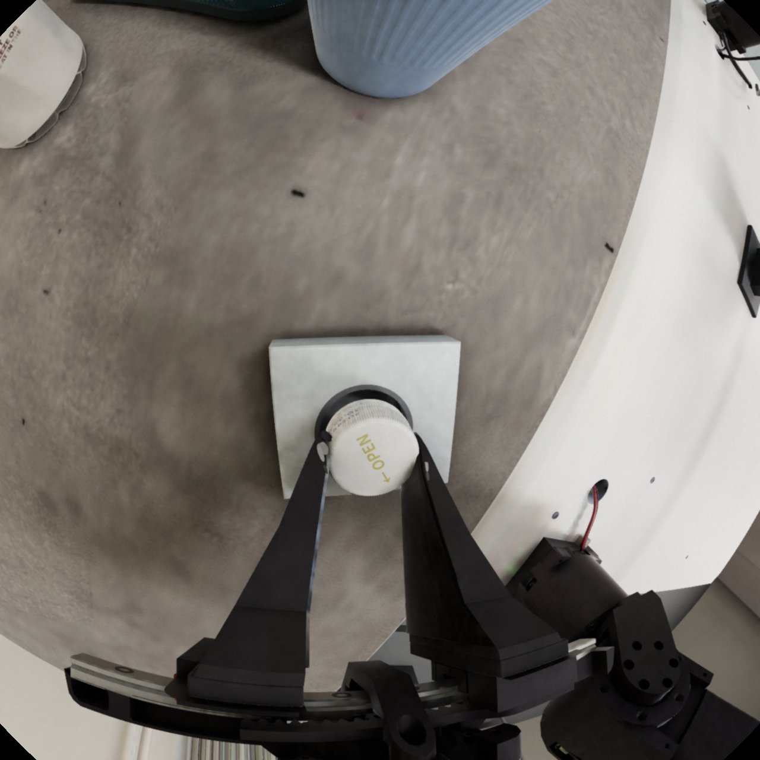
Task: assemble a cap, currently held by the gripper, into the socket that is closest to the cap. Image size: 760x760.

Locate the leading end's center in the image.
(367, 437)
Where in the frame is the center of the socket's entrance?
(364, 432)
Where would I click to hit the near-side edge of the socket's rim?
(349, 393)
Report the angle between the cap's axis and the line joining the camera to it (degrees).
30
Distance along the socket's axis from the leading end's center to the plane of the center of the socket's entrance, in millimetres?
11.6 mm
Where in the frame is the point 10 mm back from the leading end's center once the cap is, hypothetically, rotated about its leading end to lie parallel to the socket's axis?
(372, 451)
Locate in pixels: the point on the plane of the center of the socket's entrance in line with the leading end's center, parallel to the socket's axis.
(361, 424)
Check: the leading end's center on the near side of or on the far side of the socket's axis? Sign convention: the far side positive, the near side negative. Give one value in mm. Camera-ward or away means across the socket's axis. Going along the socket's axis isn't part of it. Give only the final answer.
-3.6
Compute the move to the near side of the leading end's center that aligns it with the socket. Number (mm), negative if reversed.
-3.6
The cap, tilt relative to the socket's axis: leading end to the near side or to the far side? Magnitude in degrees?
2° to the near side
